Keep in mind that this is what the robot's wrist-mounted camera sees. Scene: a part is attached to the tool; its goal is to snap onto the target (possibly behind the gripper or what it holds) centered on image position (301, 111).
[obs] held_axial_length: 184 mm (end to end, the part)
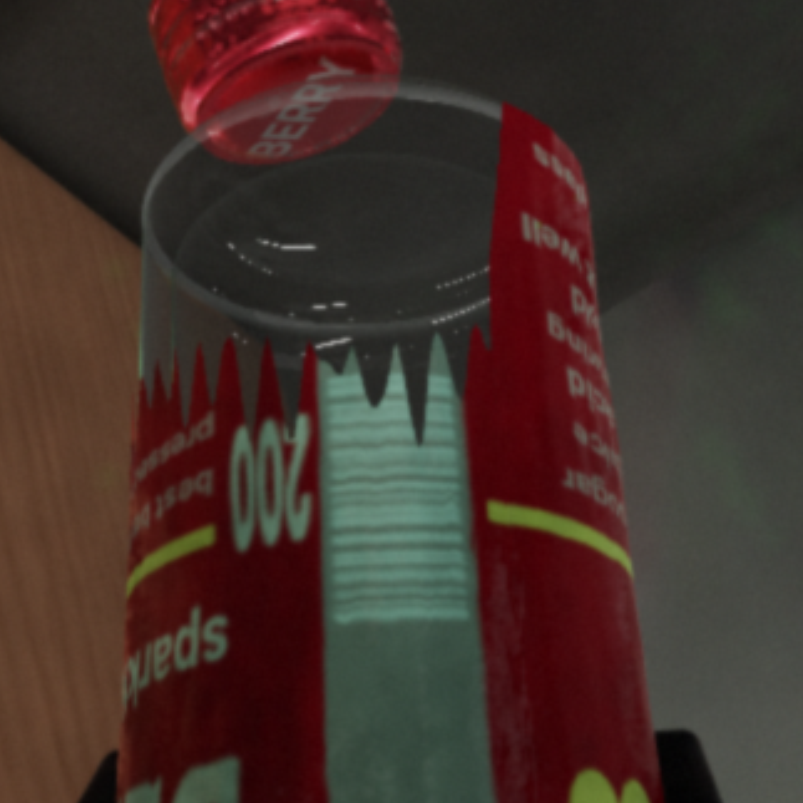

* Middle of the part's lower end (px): (362, 195)
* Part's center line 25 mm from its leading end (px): (369, 374)
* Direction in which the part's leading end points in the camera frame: [-0.03, -0.85, 0.53]
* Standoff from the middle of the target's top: 6.5 mm
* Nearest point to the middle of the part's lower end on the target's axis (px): (317, 158)
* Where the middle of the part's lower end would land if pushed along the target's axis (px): (347, 151)
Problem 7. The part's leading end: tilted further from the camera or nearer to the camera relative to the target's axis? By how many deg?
10° further
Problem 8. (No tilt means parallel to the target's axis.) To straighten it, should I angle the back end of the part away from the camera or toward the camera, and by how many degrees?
Away from the camera, 10 degrees
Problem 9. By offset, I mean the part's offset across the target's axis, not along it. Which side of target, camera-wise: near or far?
Far.
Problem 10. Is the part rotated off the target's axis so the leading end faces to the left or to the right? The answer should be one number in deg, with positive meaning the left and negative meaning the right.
-14
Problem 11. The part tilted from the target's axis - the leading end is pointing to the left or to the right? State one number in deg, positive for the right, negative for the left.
14
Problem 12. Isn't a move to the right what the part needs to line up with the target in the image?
No
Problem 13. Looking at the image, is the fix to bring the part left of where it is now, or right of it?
The fix is to bring it left.
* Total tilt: 17°
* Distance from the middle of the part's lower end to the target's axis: 13.6 mm
